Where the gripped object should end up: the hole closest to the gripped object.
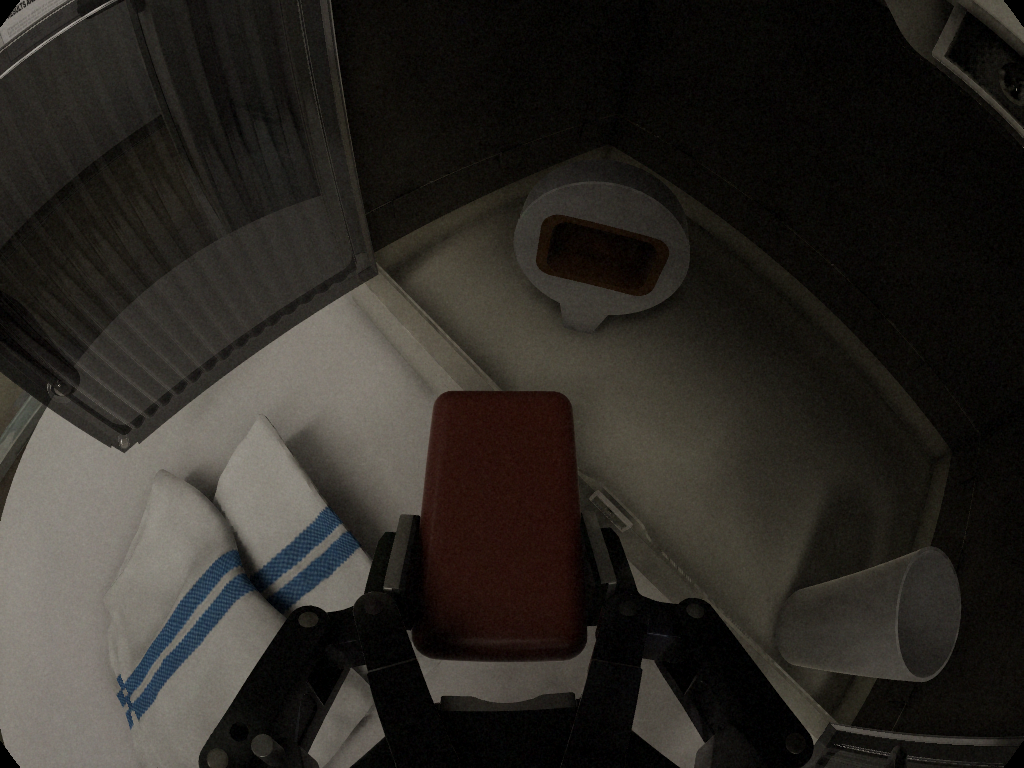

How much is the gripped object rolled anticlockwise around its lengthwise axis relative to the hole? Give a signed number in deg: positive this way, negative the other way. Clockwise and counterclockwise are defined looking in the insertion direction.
4

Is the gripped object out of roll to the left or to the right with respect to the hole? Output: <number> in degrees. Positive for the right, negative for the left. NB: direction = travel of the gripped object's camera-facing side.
-4

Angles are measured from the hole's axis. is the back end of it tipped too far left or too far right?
right

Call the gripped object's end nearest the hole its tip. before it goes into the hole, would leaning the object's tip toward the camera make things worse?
no

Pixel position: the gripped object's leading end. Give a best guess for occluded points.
(503, 407)

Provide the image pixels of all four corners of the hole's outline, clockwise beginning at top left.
(553, 219), (661, 246), (640, 292), (544, 269)

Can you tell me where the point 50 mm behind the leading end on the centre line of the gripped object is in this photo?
(501, 523)

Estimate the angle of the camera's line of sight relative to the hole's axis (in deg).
42°

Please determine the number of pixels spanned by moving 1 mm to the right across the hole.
1.8

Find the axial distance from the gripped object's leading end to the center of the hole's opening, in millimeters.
101 mm

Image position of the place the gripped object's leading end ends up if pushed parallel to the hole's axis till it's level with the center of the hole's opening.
(546, 246)
